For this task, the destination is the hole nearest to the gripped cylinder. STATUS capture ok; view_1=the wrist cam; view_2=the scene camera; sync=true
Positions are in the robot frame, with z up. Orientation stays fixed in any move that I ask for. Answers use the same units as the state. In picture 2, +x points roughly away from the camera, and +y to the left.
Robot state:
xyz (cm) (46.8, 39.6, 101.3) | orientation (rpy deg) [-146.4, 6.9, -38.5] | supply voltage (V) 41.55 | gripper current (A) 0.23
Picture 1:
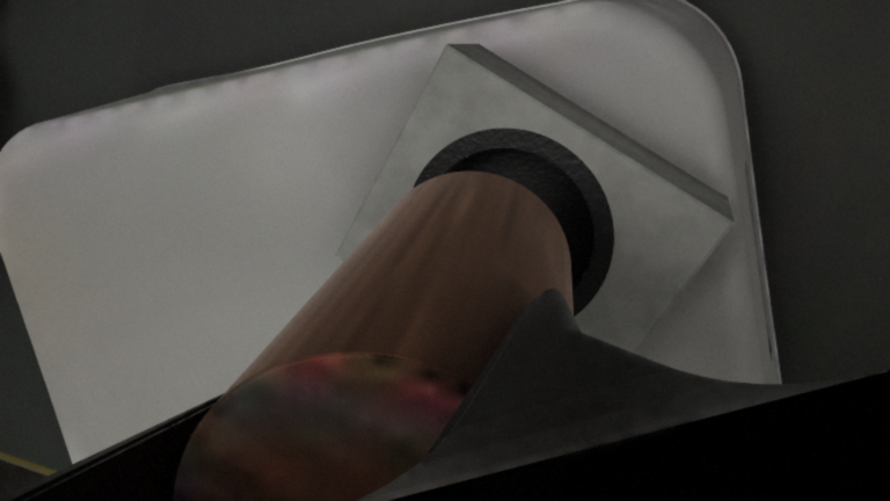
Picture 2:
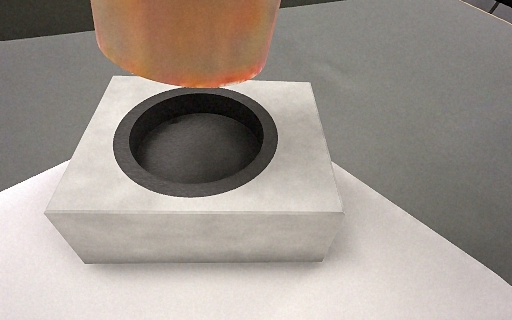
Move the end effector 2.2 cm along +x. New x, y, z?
(49.0, 39.6, 101.3)
